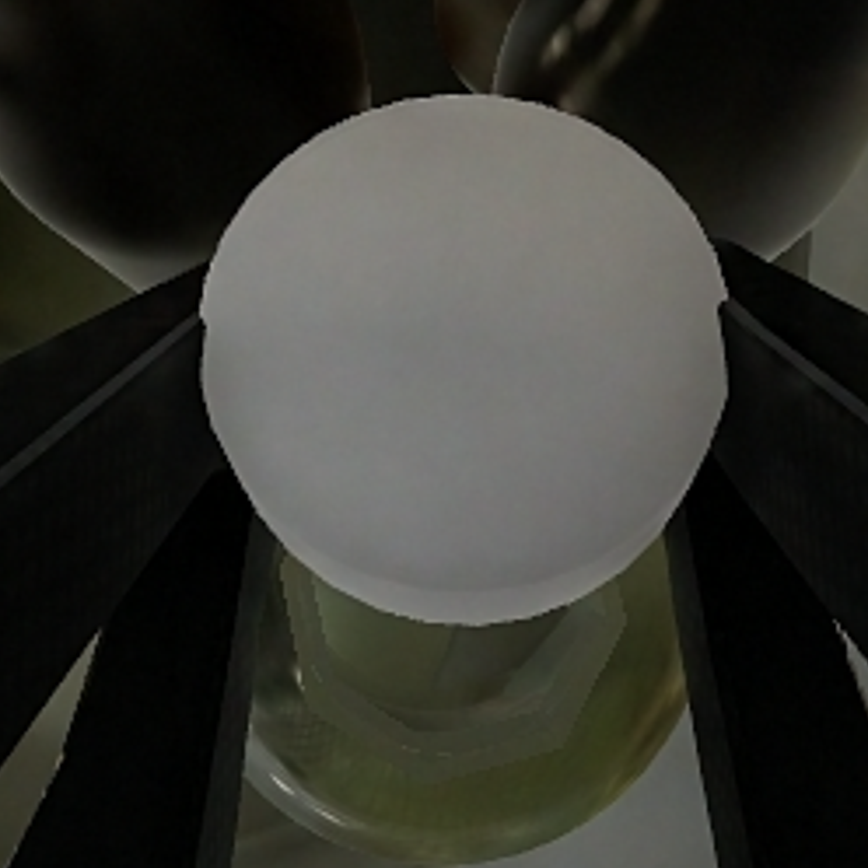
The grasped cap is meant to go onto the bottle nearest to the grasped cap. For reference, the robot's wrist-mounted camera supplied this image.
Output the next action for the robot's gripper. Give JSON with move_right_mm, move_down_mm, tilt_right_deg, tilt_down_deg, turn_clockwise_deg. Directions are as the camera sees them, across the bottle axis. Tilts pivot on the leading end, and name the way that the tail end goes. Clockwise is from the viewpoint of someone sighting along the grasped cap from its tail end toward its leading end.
{"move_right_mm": -0.6, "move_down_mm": 14.3, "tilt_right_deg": 2, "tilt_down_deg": 16, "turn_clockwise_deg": 0}
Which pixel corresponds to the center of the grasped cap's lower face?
(465, 381)
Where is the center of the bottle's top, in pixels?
(452, 594)
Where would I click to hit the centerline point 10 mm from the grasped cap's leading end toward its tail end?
(464, 314)
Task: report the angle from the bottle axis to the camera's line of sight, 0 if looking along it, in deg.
4 degrees
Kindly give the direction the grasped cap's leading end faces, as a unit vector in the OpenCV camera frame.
[0.02, 0.52, 0.85]
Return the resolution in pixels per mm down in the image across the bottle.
14.2
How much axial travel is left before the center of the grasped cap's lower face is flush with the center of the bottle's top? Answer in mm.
Hard to tell when looking along the axis: roughly 11 to 22 mm. A look from the side would help.
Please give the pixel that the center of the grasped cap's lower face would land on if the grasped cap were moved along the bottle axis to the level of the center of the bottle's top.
(459, 400)
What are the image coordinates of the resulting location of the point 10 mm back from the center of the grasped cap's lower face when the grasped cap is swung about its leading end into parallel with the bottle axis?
(470, 362)
